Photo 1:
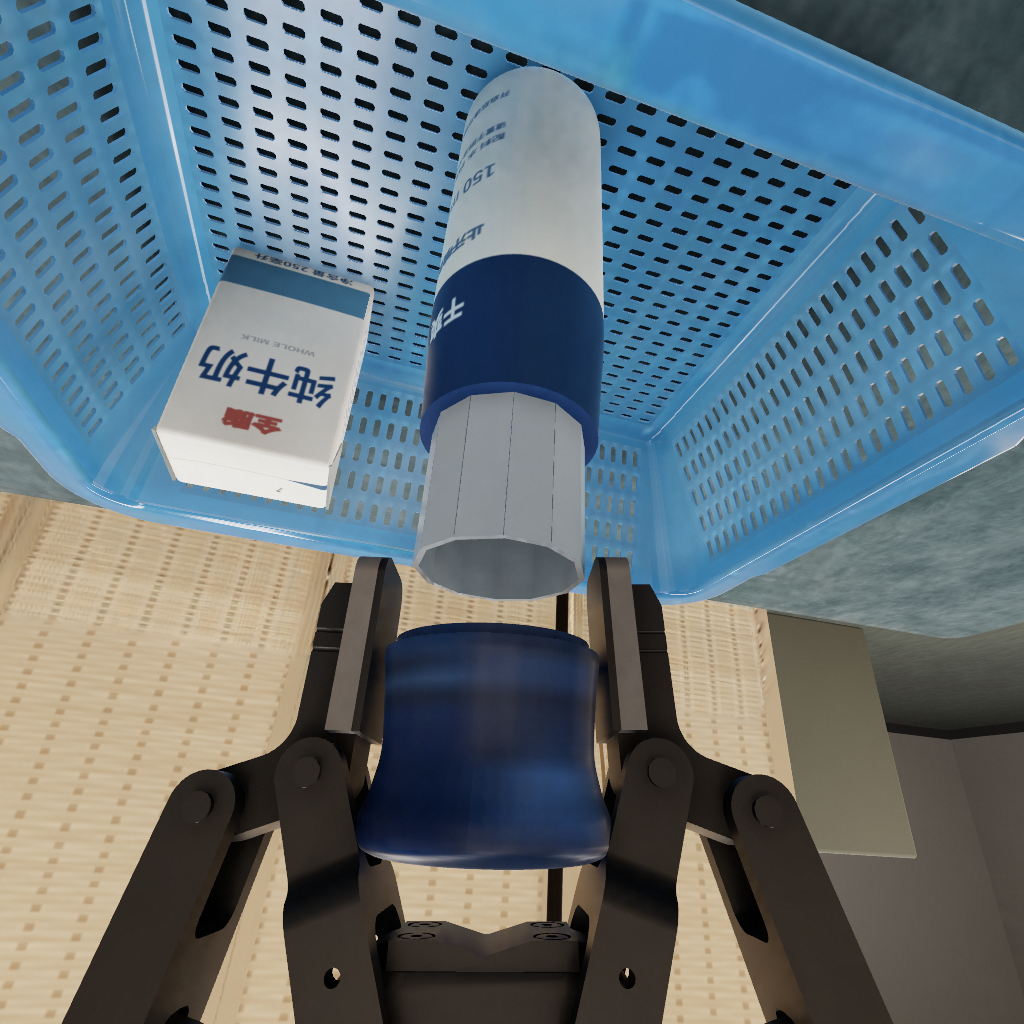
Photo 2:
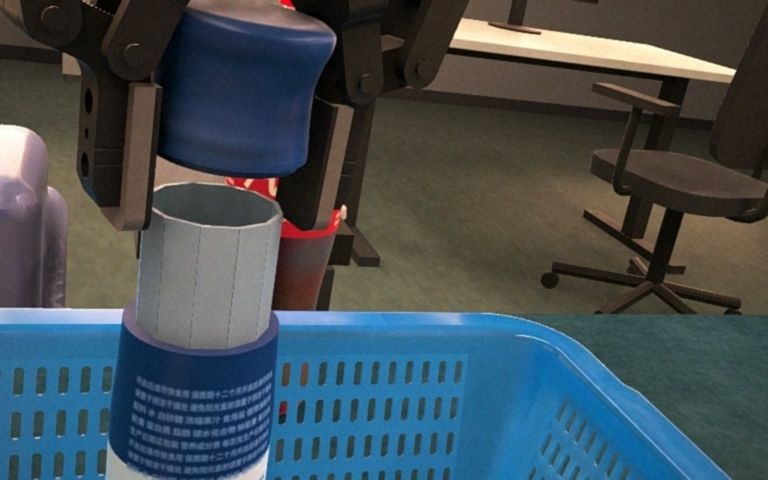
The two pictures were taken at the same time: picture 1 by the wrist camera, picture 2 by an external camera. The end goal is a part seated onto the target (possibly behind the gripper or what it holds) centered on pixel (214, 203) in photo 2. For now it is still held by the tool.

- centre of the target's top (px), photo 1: (498, 572)
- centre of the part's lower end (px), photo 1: (493, 646)
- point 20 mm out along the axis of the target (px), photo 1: (491, 661)
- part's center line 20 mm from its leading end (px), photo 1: (488, 746)
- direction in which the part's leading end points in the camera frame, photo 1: [0.03, -0.90, 0.43]
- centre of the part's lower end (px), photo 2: (223, 151)
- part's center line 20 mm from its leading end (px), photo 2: (234, 79)
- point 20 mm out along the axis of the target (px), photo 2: (220, 134)
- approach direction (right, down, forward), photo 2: [-0.16, 0.93, 0.34]
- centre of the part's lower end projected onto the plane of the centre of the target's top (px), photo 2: (217, 206)
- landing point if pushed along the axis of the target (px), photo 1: (498, 577)
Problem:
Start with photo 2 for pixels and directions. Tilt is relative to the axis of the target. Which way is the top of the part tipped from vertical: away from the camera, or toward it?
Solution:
toward
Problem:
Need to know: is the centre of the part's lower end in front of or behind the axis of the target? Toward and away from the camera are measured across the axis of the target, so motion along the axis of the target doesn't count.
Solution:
in front
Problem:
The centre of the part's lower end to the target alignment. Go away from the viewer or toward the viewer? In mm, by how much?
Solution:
3 mm away
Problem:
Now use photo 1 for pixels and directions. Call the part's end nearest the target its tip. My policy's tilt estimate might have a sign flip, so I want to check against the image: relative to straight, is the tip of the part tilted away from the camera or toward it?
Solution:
The tip is tilted toward the camera.
